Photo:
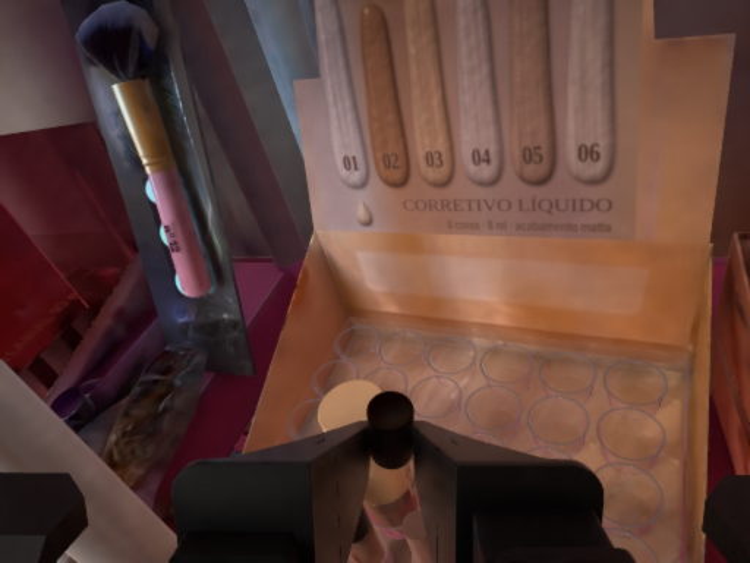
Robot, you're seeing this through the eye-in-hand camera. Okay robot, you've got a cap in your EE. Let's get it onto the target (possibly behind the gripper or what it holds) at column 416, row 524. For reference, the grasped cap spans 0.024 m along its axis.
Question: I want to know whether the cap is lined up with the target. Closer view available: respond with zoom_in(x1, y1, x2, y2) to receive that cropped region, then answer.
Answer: zoom_in(270, 360, 470, 560)
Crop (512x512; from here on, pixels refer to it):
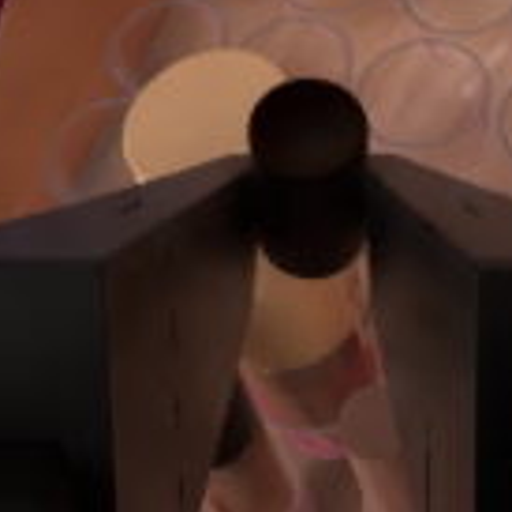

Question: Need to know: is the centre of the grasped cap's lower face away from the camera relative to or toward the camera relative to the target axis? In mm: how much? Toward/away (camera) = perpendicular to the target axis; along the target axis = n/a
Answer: away, 8.0 mm

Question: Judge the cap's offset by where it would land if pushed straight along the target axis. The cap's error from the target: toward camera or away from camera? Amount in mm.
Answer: Away from camera, 8.0 mm.

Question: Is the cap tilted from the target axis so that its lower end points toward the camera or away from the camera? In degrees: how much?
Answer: away, 7°

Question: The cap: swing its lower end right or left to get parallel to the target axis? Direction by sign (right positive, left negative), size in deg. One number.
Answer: 10

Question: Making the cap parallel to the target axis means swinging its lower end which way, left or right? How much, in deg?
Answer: right, 10°
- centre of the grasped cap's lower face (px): (312, 230)
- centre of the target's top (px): (375, 421)
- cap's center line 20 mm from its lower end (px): (307, 140)
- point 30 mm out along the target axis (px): (326, 306)
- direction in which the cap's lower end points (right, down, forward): [0.05, 0.75, 0.66]
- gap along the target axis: 34.7 mm
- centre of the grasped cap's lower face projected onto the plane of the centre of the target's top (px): (367, 367)
